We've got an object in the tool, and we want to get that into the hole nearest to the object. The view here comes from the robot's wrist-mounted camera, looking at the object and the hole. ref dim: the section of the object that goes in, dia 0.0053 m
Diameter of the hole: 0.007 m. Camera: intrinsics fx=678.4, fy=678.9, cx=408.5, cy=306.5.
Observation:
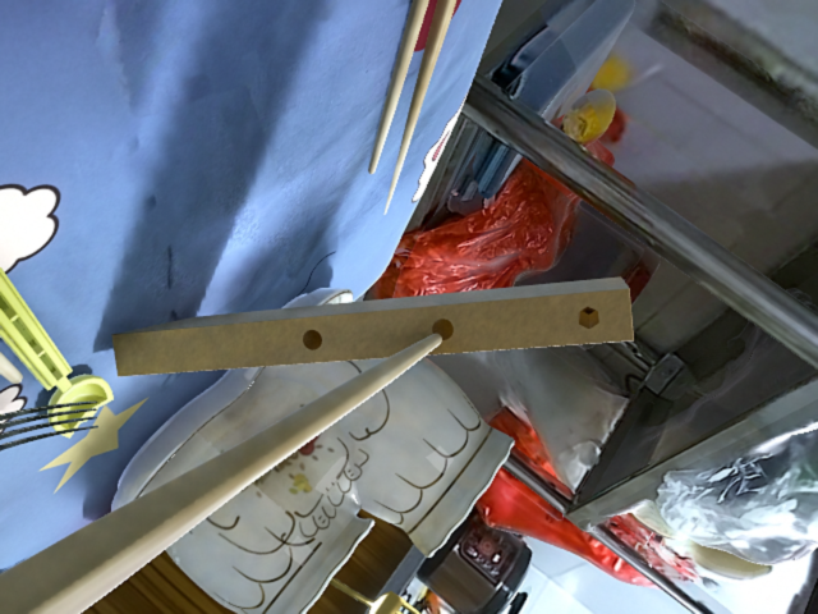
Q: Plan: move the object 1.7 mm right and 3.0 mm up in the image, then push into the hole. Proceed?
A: Not yet. Tilt the object's back end 3° right, pivoting on its leading end. Then make that move, and push it straight in.
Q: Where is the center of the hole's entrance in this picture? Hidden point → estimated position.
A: [442, 329]
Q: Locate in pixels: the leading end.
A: [437, 338]
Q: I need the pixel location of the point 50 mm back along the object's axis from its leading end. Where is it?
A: [385, 372]
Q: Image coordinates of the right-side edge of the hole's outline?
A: [453, 329]
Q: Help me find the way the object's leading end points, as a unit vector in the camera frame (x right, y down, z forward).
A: [0.31, -0.13, 0.94]
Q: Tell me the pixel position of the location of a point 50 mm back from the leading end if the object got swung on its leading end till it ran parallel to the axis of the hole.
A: [395, 367]
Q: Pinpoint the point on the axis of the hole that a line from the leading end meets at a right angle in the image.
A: [442, 329]
